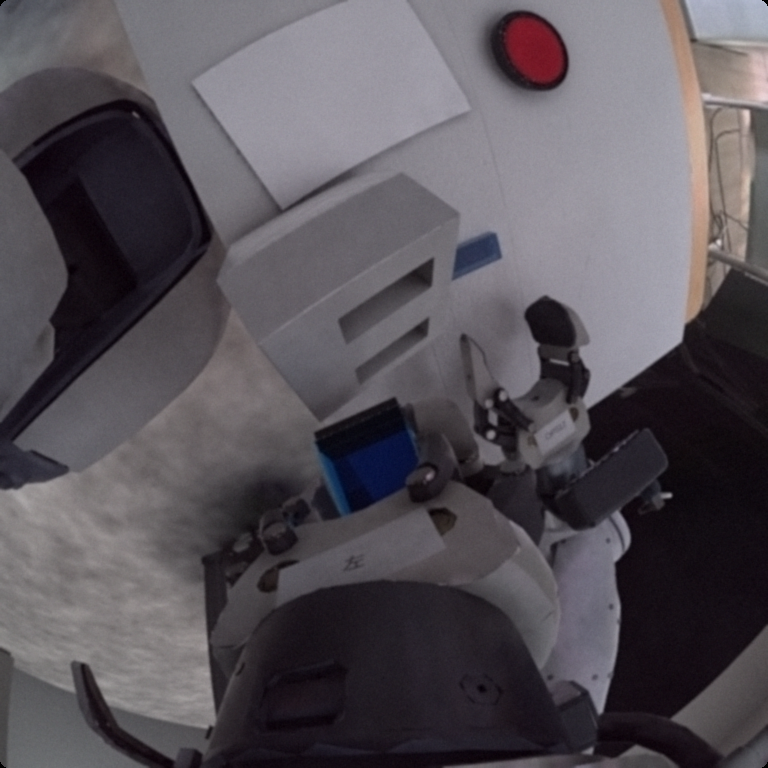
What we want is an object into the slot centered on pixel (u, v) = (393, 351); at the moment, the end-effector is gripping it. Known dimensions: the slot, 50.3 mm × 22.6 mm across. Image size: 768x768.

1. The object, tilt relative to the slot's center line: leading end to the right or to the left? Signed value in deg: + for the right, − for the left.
14
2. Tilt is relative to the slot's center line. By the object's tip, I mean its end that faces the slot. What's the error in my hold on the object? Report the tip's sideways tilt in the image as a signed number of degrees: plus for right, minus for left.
14°
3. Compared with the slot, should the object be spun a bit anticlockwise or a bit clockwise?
clockwise
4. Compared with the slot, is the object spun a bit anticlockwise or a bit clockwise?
anticlockwise
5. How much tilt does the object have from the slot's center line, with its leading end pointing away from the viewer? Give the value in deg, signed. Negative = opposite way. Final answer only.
13
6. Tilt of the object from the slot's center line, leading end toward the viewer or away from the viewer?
away
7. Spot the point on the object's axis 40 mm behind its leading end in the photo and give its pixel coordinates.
x=383, y=487
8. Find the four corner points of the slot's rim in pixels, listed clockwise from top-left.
x=354, y=369, x=429, y=316, x=427, y=335, x=359, y=385
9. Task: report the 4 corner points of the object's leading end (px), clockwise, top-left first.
x=312, y=431, x=394, y=395, x=401, y=409, x=324, y=442
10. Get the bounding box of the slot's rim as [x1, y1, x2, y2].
[354, 316, 429, 385]
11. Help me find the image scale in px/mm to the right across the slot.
1.8
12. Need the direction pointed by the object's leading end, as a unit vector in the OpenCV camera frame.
[-0.34, -0.78, 0.52]
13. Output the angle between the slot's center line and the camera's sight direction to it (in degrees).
68°
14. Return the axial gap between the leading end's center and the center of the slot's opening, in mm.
17.6 mm
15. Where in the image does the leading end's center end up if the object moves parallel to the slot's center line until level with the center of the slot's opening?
x=339, y=395
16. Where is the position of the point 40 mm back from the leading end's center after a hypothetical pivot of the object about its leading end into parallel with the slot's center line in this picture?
x=404, y=479
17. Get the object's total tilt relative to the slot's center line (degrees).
19°
